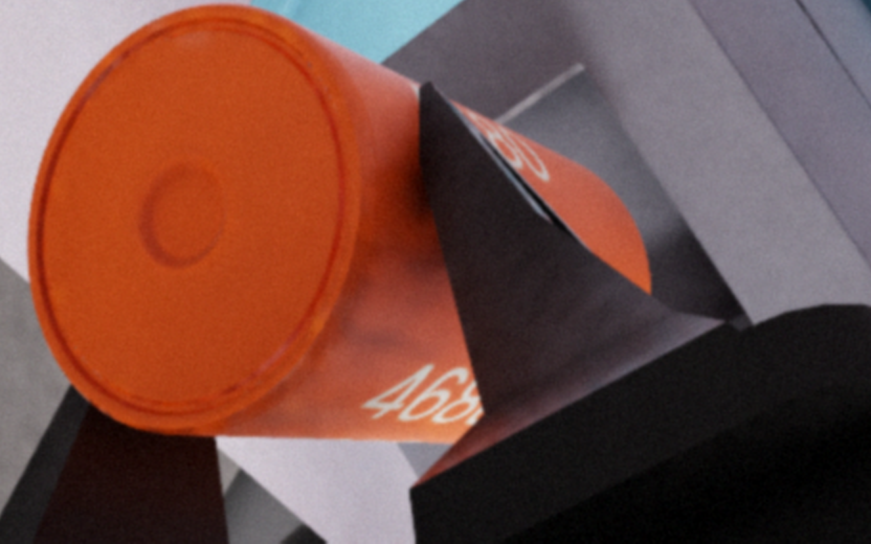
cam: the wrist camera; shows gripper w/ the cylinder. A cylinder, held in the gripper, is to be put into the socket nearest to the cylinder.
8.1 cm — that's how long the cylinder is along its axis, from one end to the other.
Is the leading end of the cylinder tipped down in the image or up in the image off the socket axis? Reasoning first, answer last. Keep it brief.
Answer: Leading end at [510, 294]
50 mm back along its center line: [337, 250]
If it were straight, that would be at [366, 401]
The difference has a component of 135.3 px up in the image
At about 7.67 px/mm, that's 135.3 / 7.67 = 17.6 mm
Its rear end leans asin(17.6 / 50) = 21° that way, so its leading end points down in the image
Answer: down

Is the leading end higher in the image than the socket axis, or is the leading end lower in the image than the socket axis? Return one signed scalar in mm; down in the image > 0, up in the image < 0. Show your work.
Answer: Leading end at [510, 294], socket at [544, 265]
Gap along the axis ≈ 17.2 mm
Pushed straight in, it lands at [546, 267]
Its miss has a component of 2.2 px down in the image
Scale that way ≈ 5.7 px/mm
Offset = 2.2 / 5.7 = 0.4 mm
Answer: +0.4

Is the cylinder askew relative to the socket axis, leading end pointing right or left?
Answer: right

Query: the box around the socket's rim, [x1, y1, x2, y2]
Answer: [360, 60, 755, 454]

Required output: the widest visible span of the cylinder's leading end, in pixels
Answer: 295 px

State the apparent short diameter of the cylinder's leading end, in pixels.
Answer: 266 px

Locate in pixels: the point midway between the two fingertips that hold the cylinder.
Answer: [303, 219]

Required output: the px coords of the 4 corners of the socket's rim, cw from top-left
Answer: [360, 212], [579, 60], [755, 325], [512, 454]

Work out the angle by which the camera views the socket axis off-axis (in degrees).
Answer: 24 degrees

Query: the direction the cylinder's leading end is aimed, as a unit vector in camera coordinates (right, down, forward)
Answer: [0.53, 0.20, 0.82]

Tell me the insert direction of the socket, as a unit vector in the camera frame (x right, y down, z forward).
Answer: [0.46, -0.17, 0.87]
